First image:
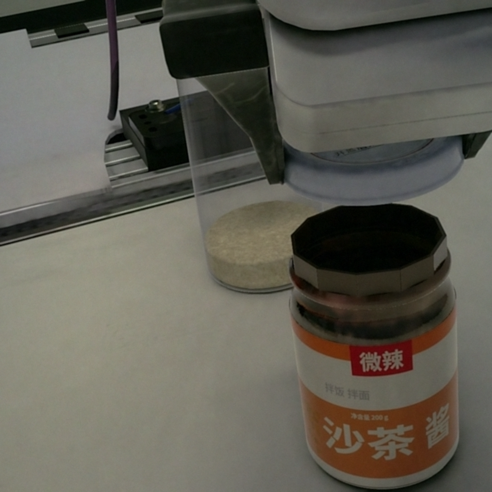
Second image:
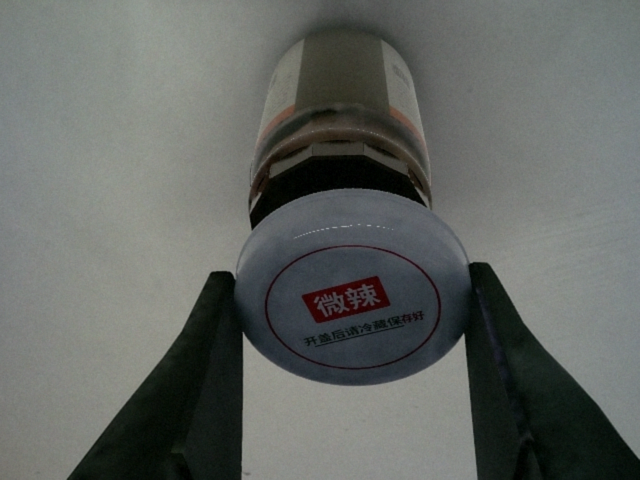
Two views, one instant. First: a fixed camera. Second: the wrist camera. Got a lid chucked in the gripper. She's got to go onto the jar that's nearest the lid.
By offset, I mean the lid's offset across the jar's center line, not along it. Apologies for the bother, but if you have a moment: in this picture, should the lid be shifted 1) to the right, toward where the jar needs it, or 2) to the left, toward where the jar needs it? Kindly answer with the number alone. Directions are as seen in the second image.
2

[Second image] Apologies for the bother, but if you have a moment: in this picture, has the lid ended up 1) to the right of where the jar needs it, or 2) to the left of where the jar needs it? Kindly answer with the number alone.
1

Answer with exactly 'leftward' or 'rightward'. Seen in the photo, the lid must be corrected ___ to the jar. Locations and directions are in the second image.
leftward

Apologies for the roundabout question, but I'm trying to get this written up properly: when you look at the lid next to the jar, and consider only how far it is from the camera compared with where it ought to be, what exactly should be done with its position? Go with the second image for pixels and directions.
Move it farther from the camera

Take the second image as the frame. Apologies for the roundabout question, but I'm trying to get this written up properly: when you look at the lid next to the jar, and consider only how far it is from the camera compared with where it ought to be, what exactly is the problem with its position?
It's too close to the camera
